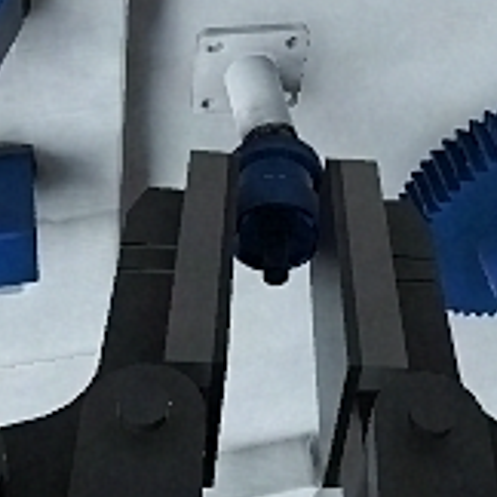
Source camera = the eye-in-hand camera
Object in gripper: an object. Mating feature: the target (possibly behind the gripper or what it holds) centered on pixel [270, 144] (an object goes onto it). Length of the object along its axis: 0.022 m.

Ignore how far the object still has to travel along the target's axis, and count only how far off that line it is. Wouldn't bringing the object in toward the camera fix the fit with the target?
Yes

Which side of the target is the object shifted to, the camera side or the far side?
The far side, 3.4 mm.

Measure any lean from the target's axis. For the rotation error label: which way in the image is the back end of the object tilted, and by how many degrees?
Left, 9°

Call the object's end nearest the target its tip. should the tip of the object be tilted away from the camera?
no

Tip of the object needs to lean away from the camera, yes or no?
No

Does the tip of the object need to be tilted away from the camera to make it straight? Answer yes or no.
no
